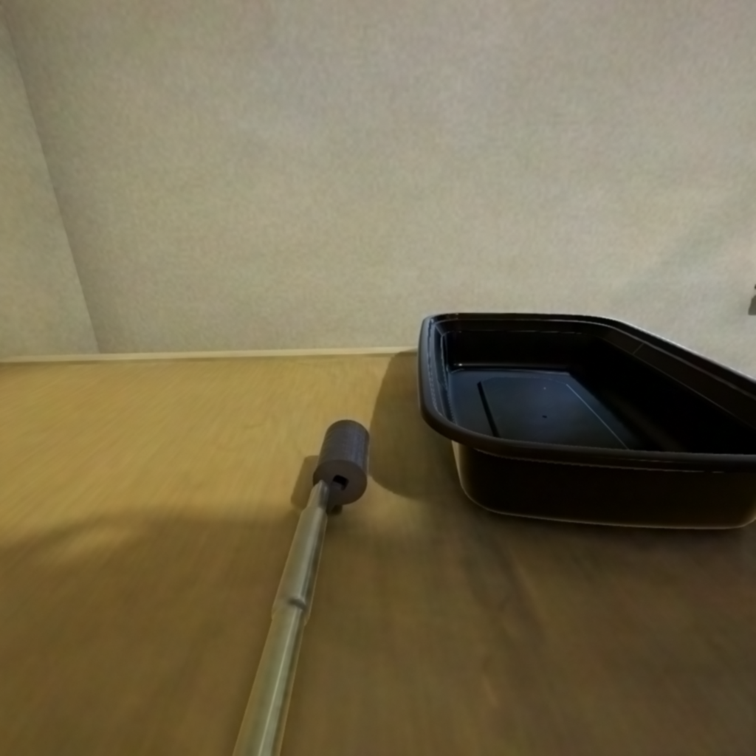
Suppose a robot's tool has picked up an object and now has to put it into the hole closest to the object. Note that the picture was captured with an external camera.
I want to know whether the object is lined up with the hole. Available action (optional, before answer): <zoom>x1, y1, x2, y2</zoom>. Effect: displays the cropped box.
<zoom>240, 430, 400, 590</zoom>
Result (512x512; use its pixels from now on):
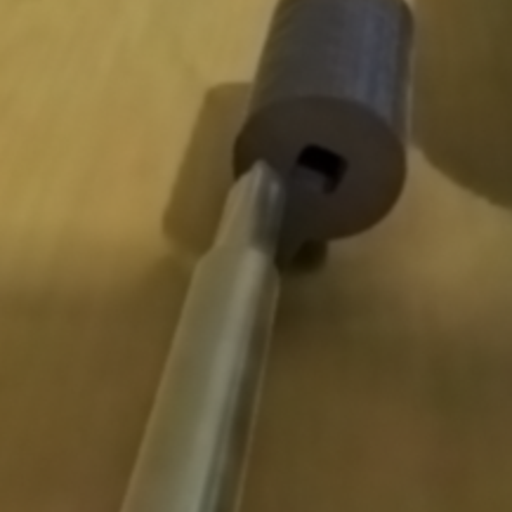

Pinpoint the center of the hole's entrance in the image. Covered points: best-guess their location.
[319, 169]

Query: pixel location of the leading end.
[264, 167]

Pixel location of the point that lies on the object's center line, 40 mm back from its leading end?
[204, 413]

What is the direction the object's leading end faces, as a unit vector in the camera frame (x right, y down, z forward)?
[-0.02, -0.21, 0.98]

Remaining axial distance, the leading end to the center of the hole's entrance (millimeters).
7 mm

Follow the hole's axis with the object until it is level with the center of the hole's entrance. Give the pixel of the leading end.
[272, 131]

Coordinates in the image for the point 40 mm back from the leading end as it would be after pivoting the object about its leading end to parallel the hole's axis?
[189, 475]

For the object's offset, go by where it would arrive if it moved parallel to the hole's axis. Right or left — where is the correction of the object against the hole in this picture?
Right

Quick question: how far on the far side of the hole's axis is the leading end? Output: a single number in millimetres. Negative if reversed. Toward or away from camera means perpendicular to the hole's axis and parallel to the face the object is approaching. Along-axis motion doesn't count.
-4

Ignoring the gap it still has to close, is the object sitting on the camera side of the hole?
Yes

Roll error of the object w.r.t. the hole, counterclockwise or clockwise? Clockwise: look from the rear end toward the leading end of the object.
Clockwise

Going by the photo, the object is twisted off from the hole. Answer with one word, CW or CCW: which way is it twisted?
CW

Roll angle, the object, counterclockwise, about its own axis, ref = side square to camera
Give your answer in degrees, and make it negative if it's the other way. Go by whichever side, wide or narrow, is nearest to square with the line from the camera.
-29

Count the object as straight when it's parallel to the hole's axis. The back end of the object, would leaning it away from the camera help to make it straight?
Yes
